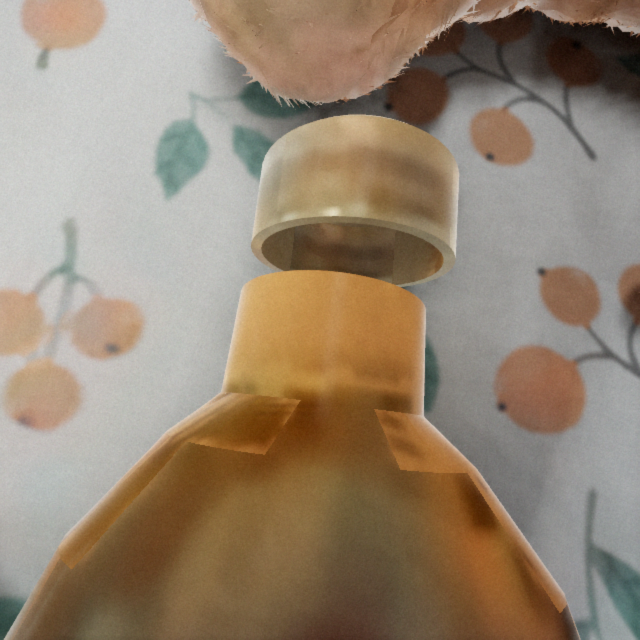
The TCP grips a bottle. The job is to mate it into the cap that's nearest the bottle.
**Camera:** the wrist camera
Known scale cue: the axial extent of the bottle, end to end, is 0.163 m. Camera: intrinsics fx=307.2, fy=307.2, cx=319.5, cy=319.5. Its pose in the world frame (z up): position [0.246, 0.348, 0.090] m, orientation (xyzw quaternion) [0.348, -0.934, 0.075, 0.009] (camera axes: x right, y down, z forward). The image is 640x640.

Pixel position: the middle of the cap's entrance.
[349, 263]
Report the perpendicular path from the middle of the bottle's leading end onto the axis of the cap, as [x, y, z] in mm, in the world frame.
[-2.3, -1.6, -1.3]
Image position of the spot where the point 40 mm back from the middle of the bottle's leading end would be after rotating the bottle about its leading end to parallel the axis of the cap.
[309, 530]
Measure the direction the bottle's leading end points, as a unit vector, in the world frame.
[0.55, -0.83, -0.14]
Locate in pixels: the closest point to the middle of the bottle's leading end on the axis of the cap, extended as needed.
[344, 312]
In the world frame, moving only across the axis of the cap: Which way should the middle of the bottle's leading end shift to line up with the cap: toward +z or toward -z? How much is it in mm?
-z, 1.3 mm
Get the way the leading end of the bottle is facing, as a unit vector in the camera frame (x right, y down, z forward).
[0.11, -0.95, 0.28]
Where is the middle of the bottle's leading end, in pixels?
[331, 309]
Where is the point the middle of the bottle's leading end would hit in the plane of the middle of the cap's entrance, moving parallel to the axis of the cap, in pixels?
[336, 259]
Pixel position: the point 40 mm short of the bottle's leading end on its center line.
[305, 545]
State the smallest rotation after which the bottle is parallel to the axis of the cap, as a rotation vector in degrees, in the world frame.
[-6, -4, 1]
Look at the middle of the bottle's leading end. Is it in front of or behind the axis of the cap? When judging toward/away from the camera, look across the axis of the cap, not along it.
in front
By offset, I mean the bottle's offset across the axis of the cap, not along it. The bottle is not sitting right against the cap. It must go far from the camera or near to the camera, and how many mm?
Far from the camera, by 1.6 mm.
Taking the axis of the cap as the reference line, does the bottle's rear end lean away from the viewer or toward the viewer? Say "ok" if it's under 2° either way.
toward
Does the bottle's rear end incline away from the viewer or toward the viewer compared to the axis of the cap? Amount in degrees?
toward, 8°
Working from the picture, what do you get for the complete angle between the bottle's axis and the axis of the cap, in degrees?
8°
